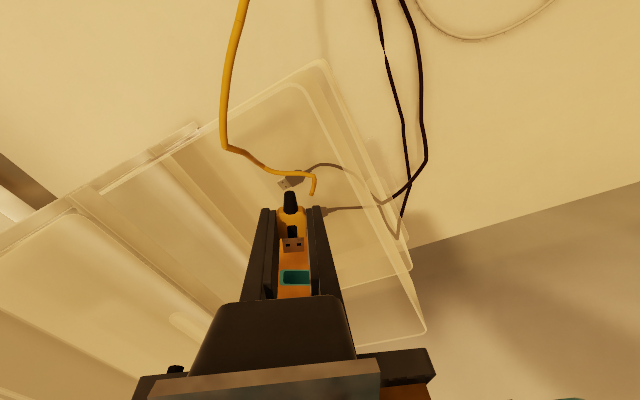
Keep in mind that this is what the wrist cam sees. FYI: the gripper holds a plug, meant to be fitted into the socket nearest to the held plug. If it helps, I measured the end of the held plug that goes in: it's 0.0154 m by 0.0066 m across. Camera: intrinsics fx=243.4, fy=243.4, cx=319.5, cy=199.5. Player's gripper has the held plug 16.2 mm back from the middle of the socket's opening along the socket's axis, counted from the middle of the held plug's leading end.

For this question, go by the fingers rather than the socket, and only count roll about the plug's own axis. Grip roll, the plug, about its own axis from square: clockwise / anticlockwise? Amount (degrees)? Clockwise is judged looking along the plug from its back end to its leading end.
Anticlockwise, 1 deg
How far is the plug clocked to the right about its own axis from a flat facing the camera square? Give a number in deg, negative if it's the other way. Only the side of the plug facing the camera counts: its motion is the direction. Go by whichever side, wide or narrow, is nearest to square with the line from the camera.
-2
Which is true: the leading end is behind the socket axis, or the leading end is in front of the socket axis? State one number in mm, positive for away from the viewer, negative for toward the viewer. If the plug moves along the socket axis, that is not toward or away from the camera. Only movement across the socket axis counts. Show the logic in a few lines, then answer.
Leading end at (294,249), socket at (298,277)
Gap along the axis ≈ 16.2 mm
Pushed straight in, it lands at (292,268)
Its miss has a component of 8.4 px away from the viewer
Scale that way ≈ 1.35 px/mm
Offset = 8.4 / 1.35 = 6.2 mm
Answer: +6.2
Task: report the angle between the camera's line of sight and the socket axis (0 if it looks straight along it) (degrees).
38 deg
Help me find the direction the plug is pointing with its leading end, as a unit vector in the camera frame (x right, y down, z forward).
[-0.01, 0.81, 0.59]
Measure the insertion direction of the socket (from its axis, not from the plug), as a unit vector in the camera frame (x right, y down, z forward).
[-0.12, 0.82, 0.55]
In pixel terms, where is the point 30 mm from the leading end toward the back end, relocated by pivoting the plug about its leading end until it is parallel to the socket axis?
(297,207)
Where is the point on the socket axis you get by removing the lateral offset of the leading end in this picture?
(300,258)
